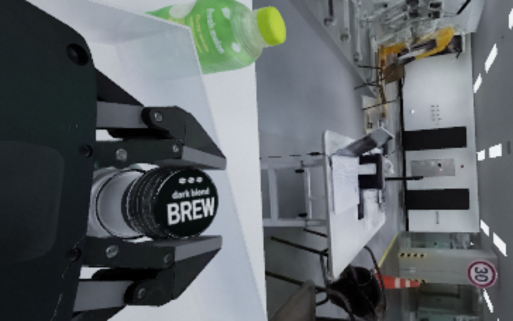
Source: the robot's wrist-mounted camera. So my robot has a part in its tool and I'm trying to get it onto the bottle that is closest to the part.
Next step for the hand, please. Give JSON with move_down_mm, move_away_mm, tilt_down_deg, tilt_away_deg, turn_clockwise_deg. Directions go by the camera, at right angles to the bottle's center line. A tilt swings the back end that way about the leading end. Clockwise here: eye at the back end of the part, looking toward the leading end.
{"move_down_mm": 0.5, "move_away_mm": 2.2, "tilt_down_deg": -1, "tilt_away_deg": 3, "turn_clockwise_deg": 0}
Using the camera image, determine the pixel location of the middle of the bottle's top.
(154, 203)
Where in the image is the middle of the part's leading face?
(165, 202)
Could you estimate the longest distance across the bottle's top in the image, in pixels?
64
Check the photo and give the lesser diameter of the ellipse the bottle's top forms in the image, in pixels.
59
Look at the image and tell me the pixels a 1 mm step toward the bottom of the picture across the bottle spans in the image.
1.9
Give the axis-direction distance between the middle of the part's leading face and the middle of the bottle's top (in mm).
10
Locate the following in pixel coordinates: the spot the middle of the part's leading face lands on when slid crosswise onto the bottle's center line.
(169, 203)
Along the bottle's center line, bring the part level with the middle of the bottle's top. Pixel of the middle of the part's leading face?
(151, 202)
